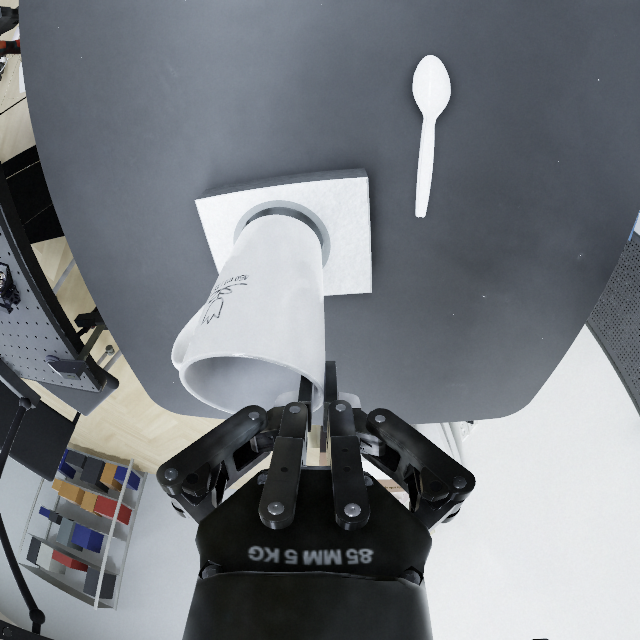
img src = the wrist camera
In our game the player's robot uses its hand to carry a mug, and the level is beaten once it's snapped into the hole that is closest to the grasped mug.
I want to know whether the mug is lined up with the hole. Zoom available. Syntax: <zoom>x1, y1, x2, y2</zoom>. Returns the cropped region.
<zoom>120, 80, 470, 430</zoom>
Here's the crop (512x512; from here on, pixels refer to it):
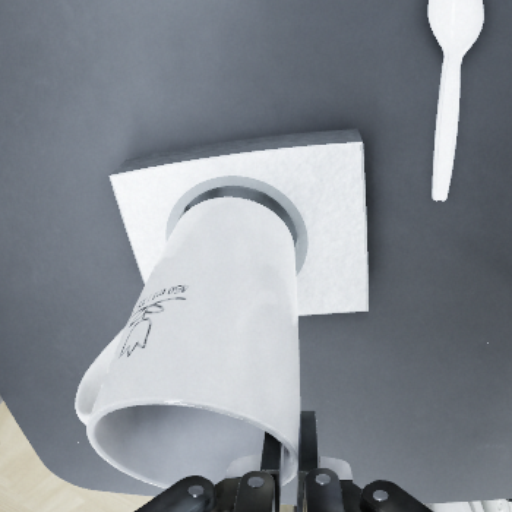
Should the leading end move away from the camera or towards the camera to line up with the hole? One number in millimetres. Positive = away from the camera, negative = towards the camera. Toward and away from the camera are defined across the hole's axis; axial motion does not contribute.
3.9
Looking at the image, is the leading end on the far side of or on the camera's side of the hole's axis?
camera's side
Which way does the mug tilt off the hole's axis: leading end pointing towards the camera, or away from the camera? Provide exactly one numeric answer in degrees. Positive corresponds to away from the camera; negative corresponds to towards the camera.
-9
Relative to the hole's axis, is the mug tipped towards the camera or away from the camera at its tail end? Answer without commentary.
away
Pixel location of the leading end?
x=233, y=247
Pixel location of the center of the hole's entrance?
x=235, y=243
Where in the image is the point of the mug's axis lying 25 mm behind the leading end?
x=226, y=277
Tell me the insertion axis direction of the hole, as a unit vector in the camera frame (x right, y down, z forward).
[0.03, -0.67, 0.74]
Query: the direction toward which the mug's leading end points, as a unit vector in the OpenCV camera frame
[0.04, -0.78, 0.62]
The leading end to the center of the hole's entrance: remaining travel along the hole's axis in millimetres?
12.1 mm
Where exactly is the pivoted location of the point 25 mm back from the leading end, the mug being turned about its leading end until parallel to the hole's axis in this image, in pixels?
x=226, y=270
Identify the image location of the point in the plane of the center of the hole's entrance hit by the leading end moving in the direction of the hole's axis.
x=236, y=237
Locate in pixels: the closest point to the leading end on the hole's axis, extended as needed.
x=232, y=253
